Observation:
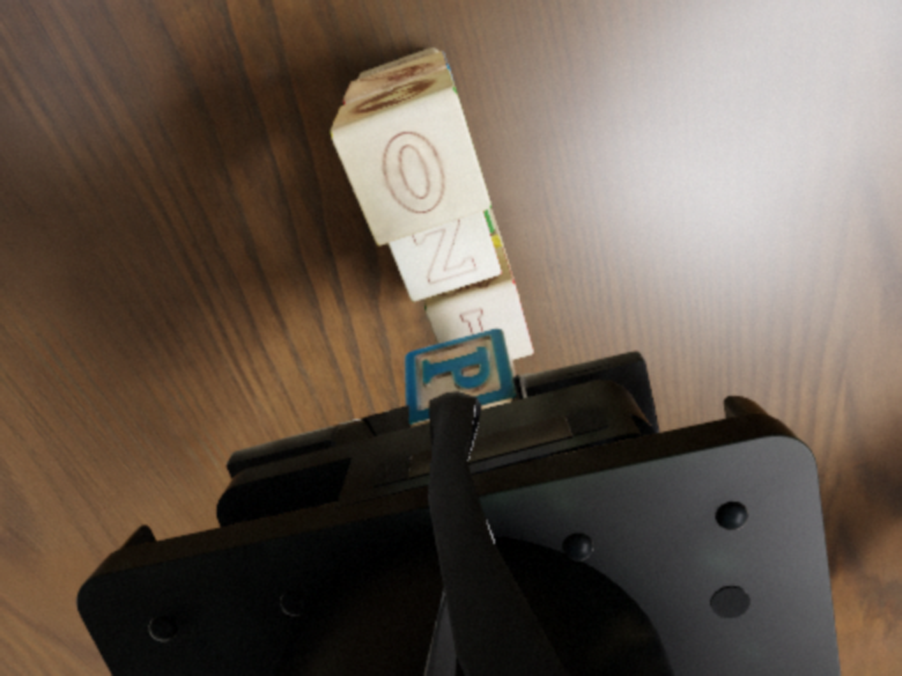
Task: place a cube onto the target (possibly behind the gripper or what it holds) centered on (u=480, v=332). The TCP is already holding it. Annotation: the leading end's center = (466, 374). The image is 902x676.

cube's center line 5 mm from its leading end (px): (467, 386)
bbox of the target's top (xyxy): [423, 281, 535, 379]
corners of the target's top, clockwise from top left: (423, 308), (515, 281), (535, 355), (449, 379)
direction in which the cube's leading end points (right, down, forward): [-0.07, -0.63, 0.77]
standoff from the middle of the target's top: 20 mm
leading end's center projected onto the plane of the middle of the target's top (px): (461, 341)
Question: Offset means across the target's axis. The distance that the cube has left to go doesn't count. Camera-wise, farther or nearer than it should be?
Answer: Farther
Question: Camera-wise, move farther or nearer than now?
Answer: Nearer
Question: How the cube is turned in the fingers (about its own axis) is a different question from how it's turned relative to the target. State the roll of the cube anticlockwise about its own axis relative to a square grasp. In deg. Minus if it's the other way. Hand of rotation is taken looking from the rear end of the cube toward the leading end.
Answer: +2
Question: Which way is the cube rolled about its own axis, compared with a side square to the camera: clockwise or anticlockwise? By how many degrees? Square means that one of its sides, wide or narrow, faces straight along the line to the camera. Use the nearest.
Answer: anticlockwise, 10 deg
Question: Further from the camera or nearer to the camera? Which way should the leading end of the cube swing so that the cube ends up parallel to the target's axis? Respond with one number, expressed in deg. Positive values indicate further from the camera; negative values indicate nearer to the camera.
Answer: +8
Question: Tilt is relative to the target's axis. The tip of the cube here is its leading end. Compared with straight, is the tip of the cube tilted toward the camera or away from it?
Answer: The tip is tilted 8° toward the camera.
